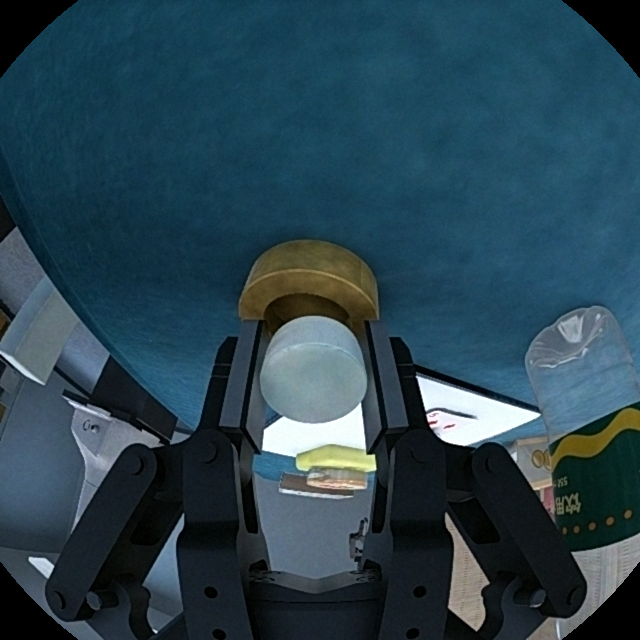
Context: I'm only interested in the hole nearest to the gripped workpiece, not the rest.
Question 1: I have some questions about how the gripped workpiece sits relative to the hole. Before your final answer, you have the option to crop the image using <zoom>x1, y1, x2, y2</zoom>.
<zoom>230, 250, 450, 470</zoom>
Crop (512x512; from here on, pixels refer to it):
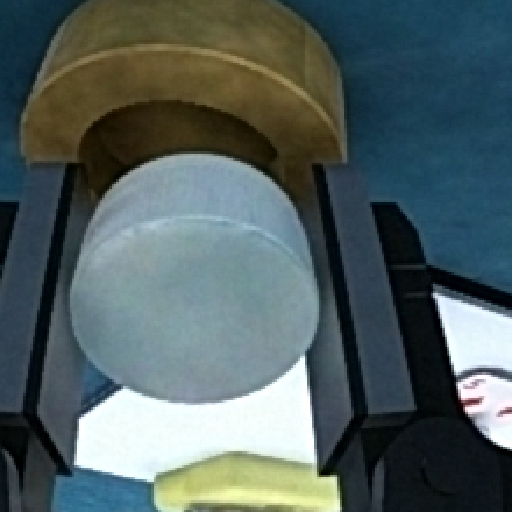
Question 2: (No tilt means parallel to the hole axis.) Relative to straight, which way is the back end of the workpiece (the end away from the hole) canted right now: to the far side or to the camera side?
Camera side
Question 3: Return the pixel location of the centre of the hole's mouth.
[179, 174]
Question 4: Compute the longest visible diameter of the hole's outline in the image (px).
208 px
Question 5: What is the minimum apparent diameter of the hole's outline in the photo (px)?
128 px
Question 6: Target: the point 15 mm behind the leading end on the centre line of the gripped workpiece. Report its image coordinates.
[194, 316]
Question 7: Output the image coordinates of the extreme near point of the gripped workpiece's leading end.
[208, 153]
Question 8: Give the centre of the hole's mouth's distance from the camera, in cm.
10.0 cm
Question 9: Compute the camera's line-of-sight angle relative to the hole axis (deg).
53°
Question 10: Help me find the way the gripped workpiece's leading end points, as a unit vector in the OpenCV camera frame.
[-0.01, -0.45, 0.89]
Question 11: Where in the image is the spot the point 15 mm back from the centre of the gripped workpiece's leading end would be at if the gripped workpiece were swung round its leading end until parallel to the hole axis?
[183, 344]
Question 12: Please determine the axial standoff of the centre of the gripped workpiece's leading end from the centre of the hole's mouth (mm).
13 mm
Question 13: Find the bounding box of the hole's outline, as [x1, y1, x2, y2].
[77, 100, 284, 231]
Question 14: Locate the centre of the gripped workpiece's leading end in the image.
[195, 248]
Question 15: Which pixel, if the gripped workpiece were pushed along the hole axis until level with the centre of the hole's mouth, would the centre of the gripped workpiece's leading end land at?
[205, 176]
